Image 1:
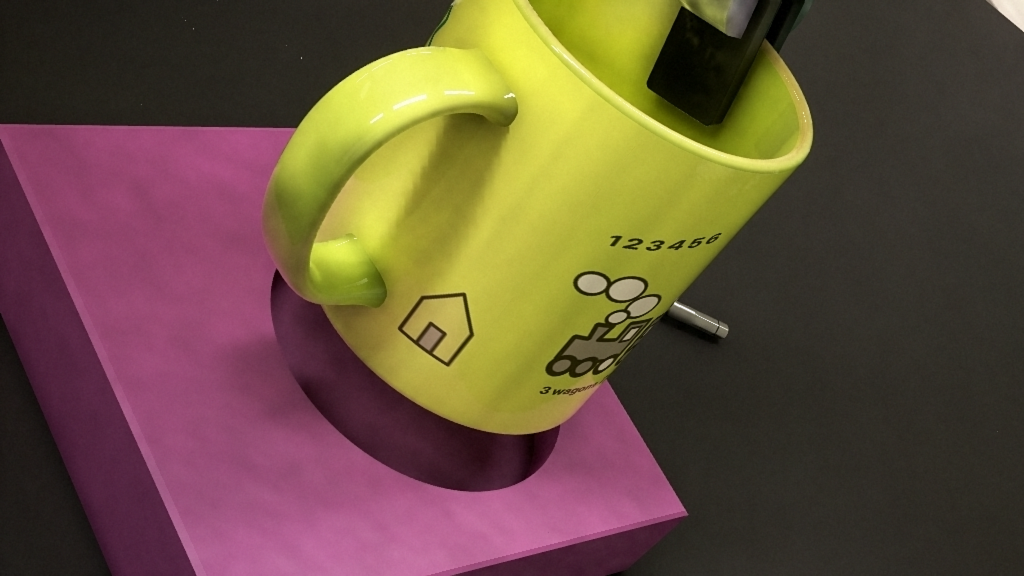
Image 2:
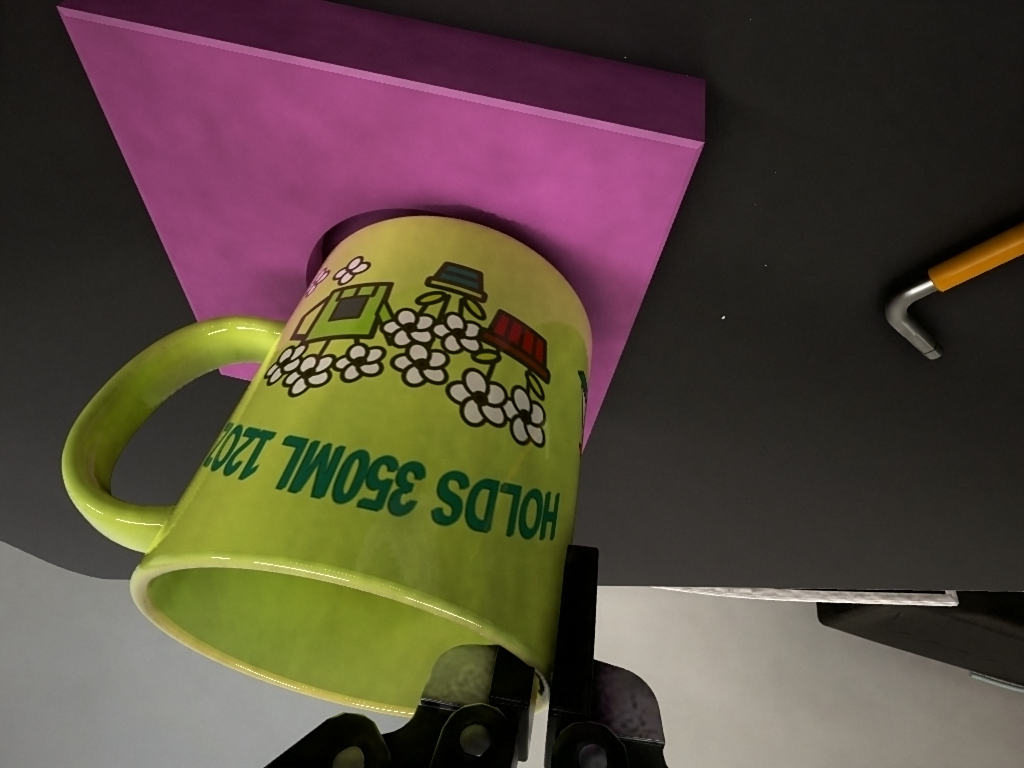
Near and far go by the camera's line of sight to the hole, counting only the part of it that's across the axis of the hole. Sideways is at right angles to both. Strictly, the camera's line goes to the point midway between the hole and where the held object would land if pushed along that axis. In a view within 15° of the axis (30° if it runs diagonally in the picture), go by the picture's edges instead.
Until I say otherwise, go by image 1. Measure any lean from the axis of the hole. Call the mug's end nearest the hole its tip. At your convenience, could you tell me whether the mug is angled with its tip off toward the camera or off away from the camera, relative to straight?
Toward
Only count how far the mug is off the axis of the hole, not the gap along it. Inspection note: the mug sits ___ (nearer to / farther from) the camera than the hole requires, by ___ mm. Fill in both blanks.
Farther from, 10 mm
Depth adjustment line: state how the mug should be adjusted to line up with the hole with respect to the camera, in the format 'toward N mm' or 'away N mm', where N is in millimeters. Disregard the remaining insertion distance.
toward 10 mm
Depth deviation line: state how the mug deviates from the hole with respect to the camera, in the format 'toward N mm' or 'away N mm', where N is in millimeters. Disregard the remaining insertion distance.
away 10 mm
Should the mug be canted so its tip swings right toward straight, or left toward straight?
Left
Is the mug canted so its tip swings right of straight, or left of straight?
Right
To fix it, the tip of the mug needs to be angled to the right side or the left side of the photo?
It needs to be angled to the left side.
